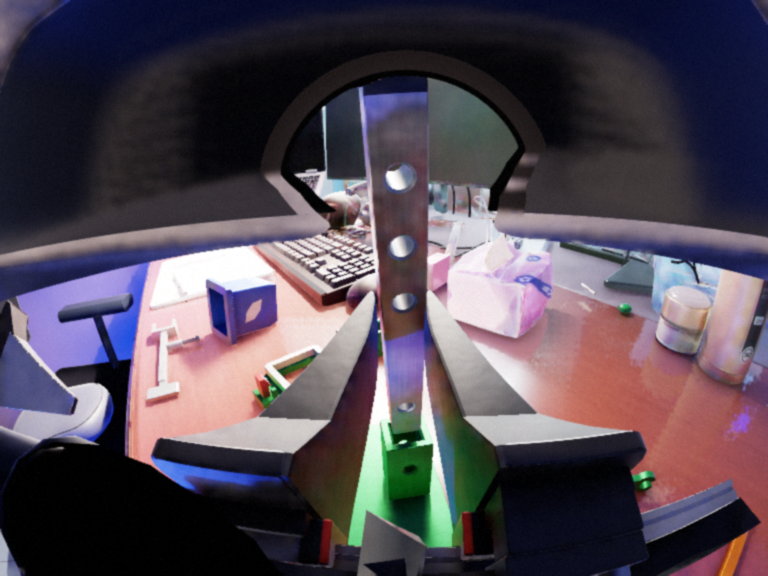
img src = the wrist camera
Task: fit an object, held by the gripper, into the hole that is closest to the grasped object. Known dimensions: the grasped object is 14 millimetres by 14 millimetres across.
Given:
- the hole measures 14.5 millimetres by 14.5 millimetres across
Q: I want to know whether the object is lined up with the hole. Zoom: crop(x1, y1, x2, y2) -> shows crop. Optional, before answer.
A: crop(340, 340, 500, 500)
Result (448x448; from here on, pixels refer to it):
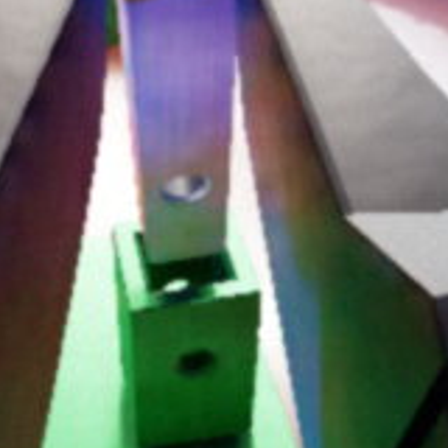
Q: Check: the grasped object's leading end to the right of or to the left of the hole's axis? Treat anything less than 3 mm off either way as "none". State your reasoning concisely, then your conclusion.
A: Lower end at [180, 230], hole at [184, 255]
Gap along the axis ≈ 7.0 mm
Pushed straight in, it lands at [180, 256]
Its miss has a component of 3.3 px to the left
Scale that way ≈ 5.41 px/mm
Offset = 3.3 / 5.41 = 0.6 mm
So: none
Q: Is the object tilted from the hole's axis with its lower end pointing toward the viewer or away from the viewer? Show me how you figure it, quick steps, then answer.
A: If it were straight, the object would be seen about 46° from end-on
It's seen about 28° from end-on
Its top leans 46 - 28 = 18° toward the viewer, so its lower end points away from the viewer
So: away
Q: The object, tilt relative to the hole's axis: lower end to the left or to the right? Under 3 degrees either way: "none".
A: none
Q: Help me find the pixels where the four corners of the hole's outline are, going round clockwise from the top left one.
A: [135, 233], [216, 222], [234, 278], [149, 291]
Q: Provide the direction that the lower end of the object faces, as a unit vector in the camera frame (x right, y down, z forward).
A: [0.06, 0.76, 0.65]
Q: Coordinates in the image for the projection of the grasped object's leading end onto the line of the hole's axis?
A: [183, 229]
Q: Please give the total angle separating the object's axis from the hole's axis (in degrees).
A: 19 degrees
